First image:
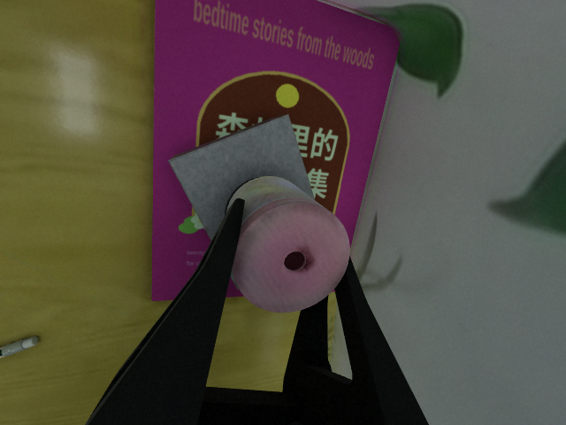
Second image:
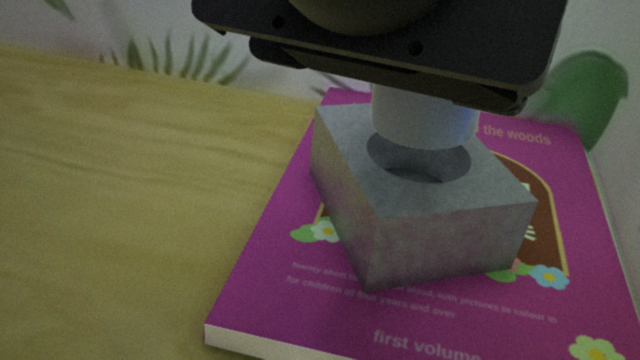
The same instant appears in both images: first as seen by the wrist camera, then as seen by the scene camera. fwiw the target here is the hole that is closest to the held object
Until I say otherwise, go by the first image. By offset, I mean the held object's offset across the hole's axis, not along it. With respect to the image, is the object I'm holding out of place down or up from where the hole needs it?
up
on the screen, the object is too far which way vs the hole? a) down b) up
b
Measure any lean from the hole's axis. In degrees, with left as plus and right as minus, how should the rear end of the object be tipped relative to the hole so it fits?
-4°
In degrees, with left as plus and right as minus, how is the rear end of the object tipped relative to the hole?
+4°
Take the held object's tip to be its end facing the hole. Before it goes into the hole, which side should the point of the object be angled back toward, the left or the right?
It should be angled back toward the left.
